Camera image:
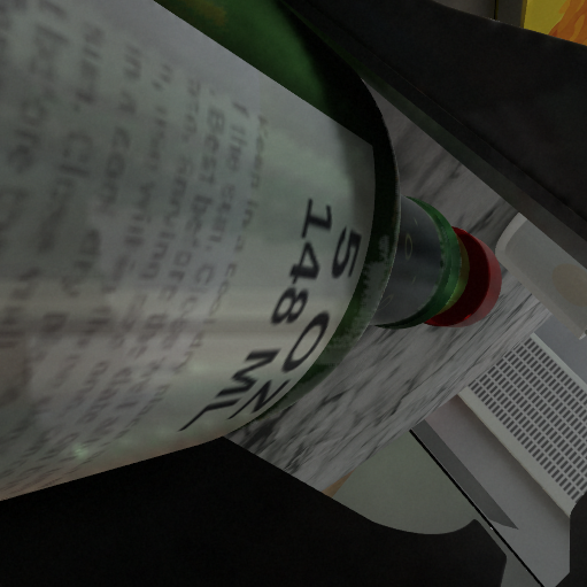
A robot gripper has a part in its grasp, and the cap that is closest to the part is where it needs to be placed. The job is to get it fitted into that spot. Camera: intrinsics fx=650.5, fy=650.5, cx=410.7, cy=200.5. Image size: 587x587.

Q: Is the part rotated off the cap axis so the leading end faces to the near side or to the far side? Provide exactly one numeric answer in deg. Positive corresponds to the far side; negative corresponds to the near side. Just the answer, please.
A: 1
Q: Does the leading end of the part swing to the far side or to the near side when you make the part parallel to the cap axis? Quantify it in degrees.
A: near side, 1°
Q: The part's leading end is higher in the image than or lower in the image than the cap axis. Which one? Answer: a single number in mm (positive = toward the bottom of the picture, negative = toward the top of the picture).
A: 0
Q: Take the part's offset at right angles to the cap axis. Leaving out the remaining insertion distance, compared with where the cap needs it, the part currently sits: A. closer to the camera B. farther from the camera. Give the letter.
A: B
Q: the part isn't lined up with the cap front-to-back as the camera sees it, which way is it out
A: back, away from the camera
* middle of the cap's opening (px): [440, 275]
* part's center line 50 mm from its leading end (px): [324, 244]
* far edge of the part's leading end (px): [379, 254]
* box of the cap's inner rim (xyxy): [395, 227, 488, 324]
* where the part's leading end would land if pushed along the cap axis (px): [426, 269]
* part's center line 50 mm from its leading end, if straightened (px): [322, 236]
